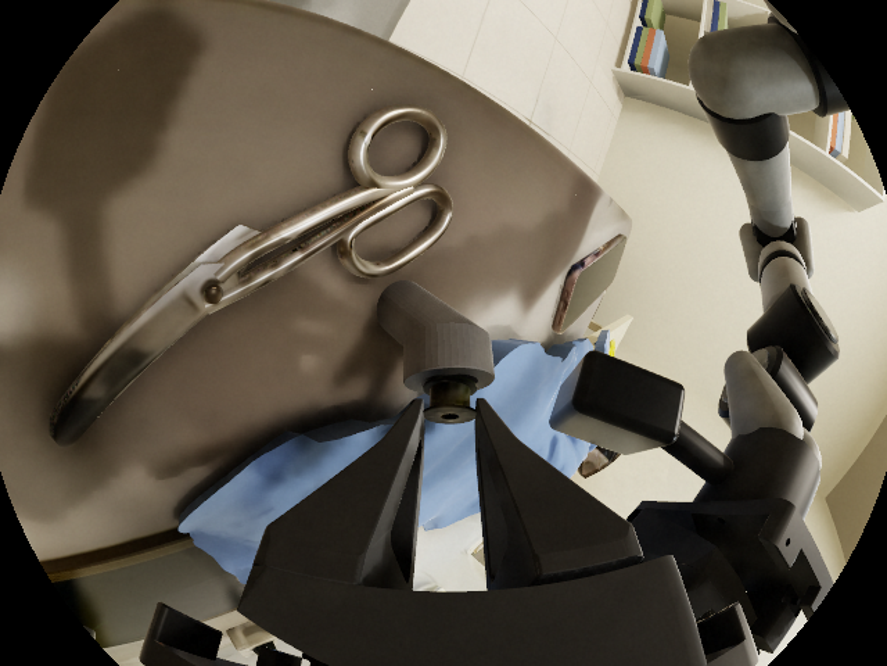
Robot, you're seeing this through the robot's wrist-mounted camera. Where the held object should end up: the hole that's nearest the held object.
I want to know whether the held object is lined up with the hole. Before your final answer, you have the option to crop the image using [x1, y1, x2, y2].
[370, 310, 510, 450]
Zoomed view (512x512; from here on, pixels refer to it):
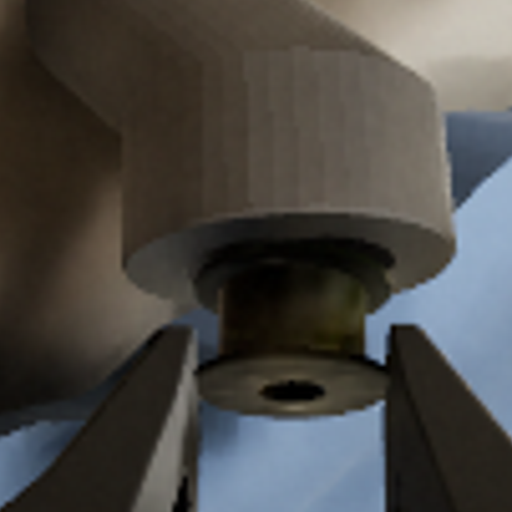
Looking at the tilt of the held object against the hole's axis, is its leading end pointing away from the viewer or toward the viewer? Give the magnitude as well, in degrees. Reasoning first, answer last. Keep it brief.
If it were straight, the held object would be seen about 74° from end-on
It's seen about 66° from end-on
Its rear end leans 74 - 66 = 8° toward the viewer, so its leading end points away from the viewer
=> 8° away
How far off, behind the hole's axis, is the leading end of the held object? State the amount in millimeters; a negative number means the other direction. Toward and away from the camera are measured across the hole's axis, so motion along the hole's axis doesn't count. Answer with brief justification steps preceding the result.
Leading end at (293, 284), hole at (290, 268)
Gap along the axis ≈ 2.5 mm
Pushed straight in, it lands at (291, 261)
Its miss has a component of 7.2 px toward the viewer
Scale that way ≈ 2.82 px/mm
Offset = 7.2 / 2.82 = 2.6 mm
=> -2.6
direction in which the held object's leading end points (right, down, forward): [0.01, -0.84, 0.55]
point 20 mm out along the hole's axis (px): (300, 454)
